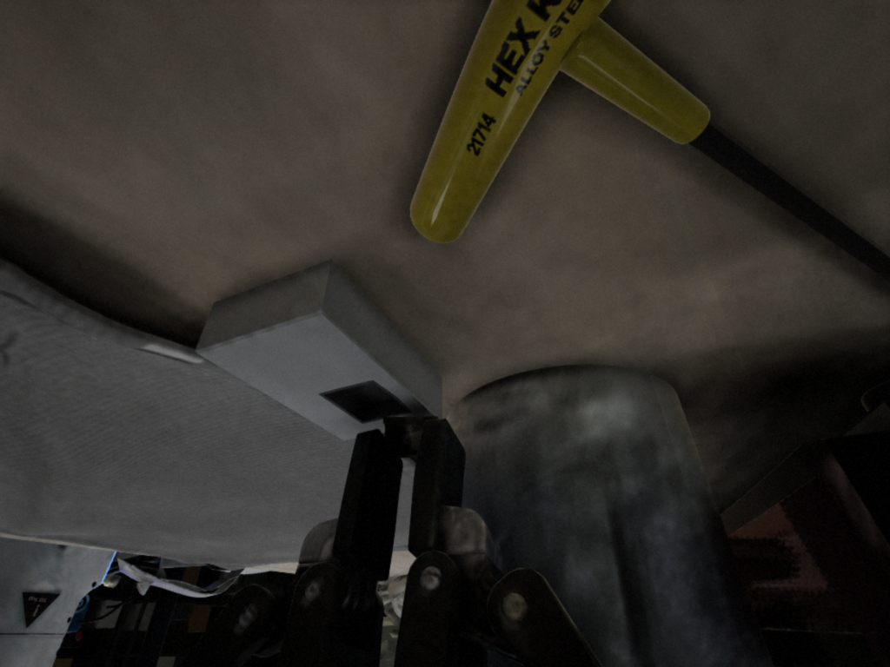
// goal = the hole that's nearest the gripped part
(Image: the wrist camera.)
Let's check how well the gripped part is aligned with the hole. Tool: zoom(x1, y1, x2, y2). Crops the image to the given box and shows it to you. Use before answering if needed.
zoom(260, 300, 520, 560)
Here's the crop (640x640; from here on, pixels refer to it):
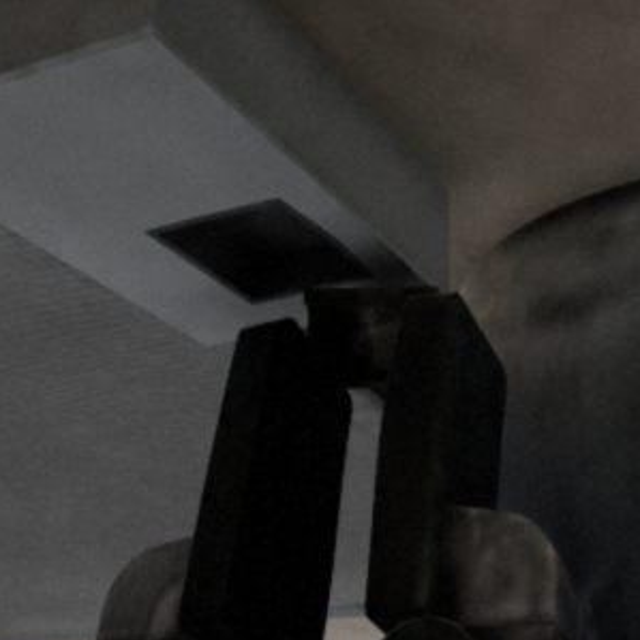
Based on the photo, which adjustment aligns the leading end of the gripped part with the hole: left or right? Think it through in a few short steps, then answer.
Leading end at [386, 308], hole at [267, 255]
Gap along the axis ≈ 5.9 mm
Pushed straight in, it lands at [387, 267]
Its miss has a component of 120.9 px right
Scale that way ≈ 7.57 px/mm
Offset = 120.9 / 7.57 = 16.0 mm
Final answer: Left
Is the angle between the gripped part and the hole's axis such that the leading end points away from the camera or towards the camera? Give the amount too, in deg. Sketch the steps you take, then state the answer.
If it were straight, the gripped part would be seen about 66° from end-on
It's seen about 75° from end-on
Its rear end leans 75 - 66 = 9° away from the camera, so its leading end points towards the camera
Final answer: Towards, 9 deg
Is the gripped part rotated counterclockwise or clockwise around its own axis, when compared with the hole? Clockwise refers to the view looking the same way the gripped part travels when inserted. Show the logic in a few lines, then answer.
Across its leading end, its midline runs from [320, 309] to [452, 307]
Matched to the hole, that would run from [328, 315] to [446, 301]
So it's rolled about 19° clockwise
Final answer: Clockwise
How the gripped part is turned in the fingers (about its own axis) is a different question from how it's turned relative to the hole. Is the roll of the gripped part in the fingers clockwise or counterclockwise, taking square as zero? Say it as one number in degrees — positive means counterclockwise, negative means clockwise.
-15
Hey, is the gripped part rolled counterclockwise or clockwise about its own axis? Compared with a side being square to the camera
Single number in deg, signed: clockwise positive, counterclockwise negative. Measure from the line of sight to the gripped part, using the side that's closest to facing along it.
-9
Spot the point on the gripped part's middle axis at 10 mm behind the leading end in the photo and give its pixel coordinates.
[383, 386]
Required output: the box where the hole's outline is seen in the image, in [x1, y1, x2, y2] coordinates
[156, 202, 370, 300]
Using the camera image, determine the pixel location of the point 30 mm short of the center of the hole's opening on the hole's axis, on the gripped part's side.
[242, 490]
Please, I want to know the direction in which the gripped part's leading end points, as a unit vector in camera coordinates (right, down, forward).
[0.01, -0.89, 0.45]
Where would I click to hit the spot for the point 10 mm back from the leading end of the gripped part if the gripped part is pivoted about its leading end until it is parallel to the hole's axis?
[383, 382]
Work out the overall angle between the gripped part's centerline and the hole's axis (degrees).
9 deg
